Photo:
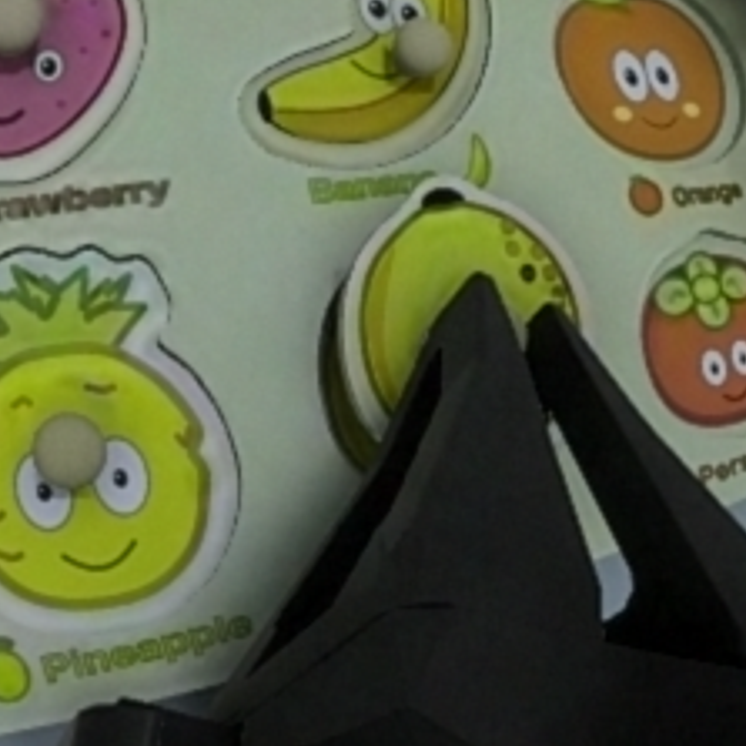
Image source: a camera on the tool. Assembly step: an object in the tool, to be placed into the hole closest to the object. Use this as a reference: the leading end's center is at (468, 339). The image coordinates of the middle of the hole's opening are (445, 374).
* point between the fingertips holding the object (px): (499, 310)
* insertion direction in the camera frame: [-0.46, 0.26, 0.85]
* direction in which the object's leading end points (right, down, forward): [-0.44, 0.20, 0.88]
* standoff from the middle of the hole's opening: 8.6 mm
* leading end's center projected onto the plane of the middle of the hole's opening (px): (448, 346)
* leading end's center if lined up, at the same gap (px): (465, 368)

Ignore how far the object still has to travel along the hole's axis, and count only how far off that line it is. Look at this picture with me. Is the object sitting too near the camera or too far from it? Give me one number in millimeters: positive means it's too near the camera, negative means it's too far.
-2.5 mm

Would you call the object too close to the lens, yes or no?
No
